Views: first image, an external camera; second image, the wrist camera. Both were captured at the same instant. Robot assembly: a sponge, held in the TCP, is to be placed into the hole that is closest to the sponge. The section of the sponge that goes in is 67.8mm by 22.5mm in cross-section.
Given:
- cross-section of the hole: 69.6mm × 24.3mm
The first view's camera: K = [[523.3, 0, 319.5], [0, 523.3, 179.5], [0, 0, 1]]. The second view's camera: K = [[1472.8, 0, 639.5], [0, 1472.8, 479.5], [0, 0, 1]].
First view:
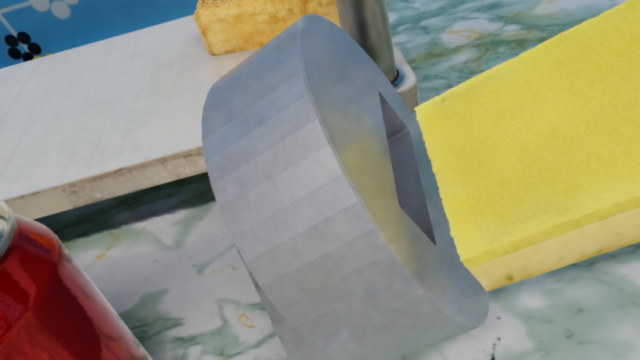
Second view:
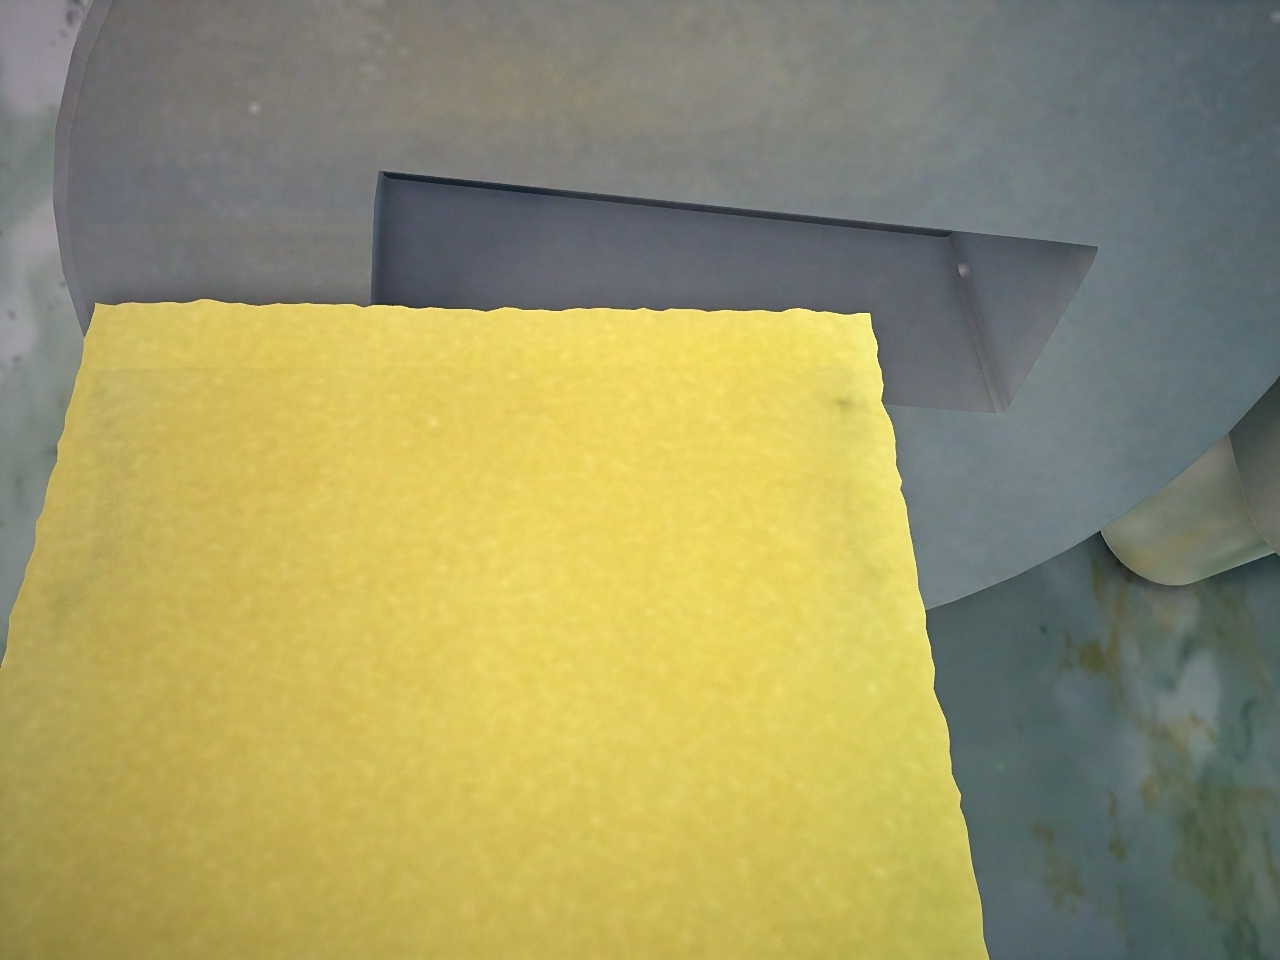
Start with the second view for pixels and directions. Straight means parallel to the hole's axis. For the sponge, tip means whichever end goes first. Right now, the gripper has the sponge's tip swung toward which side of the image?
Right
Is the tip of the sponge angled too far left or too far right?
Too far right
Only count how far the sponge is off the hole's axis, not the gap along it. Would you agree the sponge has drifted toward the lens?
Yes
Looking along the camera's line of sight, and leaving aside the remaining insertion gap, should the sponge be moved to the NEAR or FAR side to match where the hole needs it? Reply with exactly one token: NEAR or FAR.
FAR
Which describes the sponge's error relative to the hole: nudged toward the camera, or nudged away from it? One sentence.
It's nudged toward the camera.
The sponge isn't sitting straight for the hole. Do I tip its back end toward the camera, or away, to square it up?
Toward
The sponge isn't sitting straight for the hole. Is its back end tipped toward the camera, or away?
Away
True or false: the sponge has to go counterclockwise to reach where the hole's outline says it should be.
False.
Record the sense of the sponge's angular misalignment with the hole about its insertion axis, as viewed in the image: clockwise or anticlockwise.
anticlockwise
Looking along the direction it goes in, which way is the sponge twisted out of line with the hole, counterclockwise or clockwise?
It's twisted 7° counterclockwise out of line.
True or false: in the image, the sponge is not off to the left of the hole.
False
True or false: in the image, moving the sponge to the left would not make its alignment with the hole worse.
False
